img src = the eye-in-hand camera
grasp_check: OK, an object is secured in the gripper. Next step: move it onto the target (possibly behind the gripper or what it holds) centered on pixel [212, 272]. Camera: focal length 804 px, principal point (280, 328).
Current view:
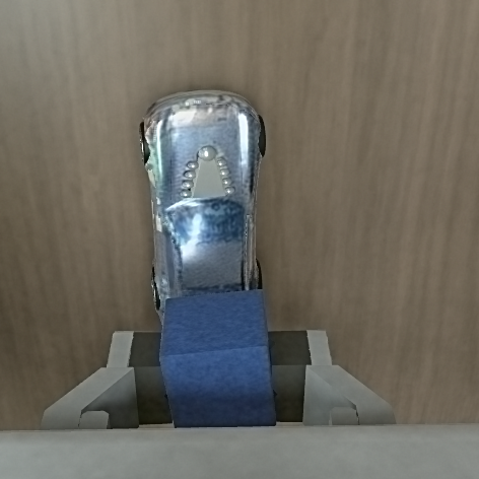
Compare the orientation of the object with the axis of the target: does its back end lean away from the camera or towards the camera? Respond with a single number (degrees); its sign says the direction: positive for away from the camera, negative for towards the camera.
-3
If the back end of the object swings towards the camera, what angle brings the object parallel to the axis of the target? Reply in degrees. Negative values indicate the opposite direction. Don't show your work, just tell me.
-3
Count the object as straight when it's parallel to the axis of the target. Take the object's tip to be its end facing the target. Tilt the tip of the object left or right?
Left
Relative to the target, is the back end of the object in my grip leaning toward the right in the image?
No
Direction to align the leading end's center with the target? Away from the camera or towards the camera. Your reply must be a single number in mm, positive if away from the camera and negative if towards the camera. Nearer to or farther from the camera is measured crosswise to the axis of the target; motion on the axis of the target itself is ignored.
-1.6
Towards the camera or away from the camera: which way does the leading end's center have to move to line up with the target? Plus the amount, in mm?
1.6 mm towards
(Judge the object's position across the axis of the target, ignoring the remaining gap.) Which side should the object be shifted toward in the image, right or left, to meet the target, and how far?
Right, 2.3 mm
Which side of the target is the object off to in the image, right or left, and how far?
Left, 2.3 mm
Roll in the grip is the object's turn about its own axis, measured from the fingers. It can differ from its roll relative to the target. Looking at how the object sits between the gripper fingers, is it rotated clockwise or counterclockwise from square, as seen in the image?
Counterclockwise
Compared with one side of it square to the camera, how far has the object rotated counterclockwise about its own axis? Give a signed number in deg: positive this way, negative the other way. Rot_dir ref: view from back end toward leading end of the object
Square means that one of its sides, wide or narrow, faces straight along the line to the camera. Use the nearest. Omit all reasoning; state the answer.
7
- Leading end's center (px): (220, 332)
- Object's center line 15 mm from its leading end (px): (220, 368)
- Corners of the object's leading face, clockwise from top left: (164, 297), (263, 287), (271, 364), (180, 374)
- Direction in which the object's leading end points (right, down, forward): [-0.06, -0.58, 0.81]
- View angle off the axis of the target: 34°
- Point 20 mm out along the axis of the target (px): (223, 312)
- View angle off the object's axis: 36°
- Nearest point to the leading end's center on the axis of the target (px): (227, 325)
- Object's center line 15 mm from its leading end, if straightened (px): (230, 368)
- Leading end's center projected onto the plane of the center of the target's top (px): (205, 278)
